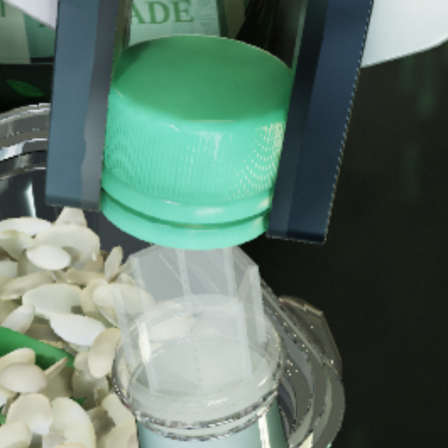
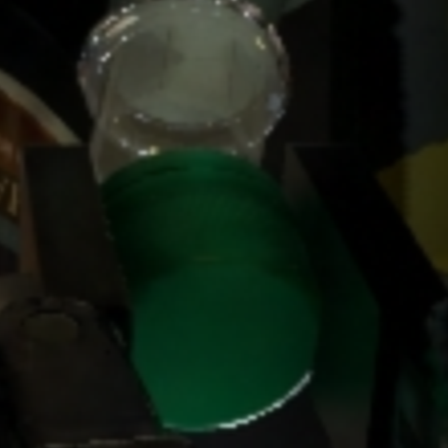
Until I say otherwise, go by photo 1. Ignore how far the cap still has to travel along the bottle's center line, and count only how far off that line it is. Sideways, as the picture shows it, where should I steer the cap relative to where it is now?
Further left
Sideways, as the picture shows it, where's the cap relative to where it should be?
Too far right
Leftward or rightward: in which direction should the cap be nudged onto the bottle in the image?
Leftward
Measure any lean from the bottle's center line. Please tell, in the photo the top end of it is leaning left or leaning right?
right
